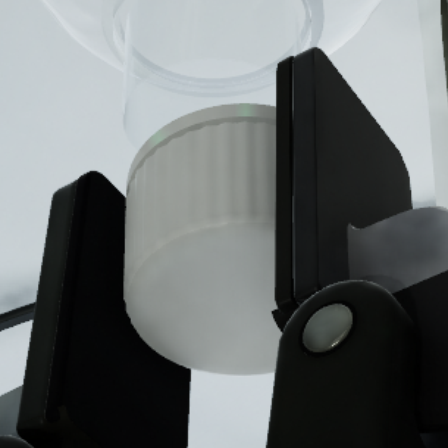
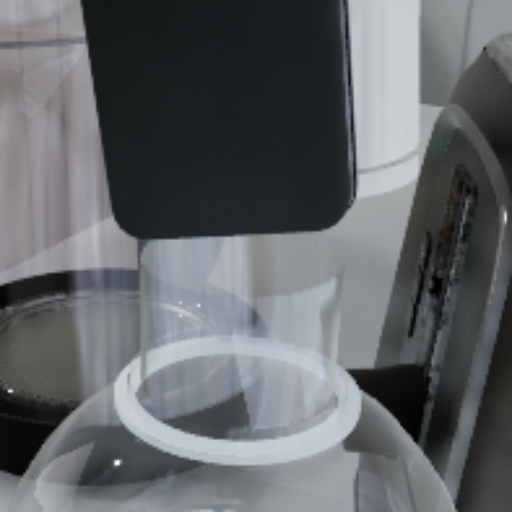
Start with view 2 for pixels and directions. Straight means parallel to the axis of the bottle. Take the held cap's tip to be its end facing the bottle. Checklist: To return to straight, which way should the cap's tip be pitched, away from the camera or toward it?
The tip should be pitched 5.2° away from the camera.
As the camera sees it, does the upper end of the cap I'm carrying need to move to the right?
Yes
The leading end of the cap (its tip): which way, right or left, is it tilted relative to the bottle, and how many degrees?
Right, 5.0°
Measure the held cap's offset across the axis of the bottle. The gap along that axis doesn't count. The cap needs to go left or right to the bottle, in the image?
Left
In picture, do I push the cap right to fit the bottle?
No
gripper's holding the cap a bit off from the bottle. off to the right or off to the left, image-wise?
to the right
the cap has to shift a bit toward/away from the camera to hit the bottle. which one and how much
toward, 0.8 mm
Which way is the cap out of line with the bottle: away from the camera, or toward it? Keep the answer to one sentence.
It is out of line away from the camera.
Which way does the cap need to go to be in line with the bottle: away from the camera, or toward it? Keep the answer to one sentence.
It needs to go toward the camera.
